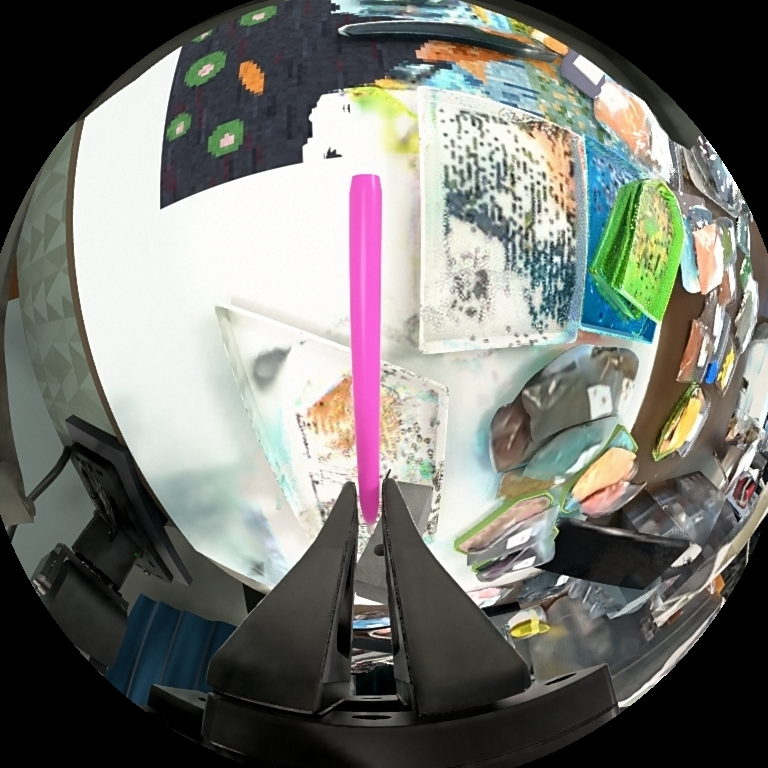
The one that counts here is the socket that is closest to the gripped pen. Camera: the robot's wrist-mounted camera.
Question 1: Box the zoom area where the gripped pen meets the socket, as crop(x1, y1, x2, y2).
crop(320, 480, 430, 590)
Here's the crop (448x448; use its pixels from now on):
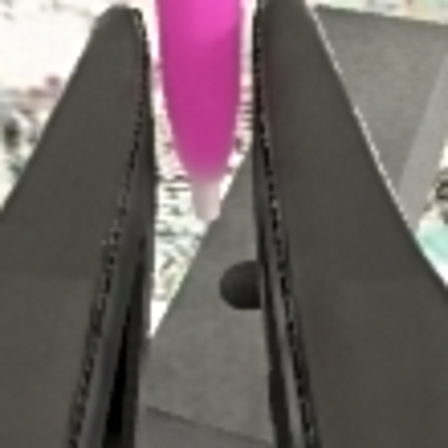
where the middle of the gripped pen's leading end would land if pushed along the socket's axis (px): (222, 275)
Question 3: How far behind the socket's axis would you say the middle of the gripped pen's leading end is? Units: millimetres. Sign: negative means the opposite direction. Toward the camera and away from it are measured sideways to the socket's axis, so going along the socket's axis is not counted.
+2.1
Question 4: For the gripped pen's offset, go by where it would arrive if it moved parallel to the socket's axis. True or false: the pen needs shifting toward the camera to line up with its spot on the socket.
True
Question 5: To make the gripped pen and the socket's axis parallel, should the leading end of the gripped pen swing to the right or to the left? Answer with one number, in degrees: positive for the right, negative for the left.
+5
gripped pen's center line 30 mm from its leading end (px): (200, 32)
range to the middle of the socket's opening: 13.2 cm
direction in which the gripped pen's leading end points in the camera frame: [-0.01, 0.88, 0.48]
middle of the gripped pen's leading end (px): (206, 210)
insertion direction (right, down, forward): [0.10, 0.91, 0.39]
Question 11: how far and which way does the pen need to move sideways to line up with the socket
2.8 mm right
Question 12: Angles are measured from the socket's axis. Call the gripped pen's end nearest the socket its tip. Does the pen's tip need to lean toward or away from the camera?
It needs to lean toward the camera.
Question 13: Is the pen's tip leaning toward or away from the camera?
It's leaning away from the camera.
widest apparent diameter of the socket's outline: 63 px
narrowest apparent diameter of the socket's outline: 50 px
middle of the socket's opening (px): (250, 285)
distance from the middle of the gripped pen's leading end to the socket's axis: 3.5 mm
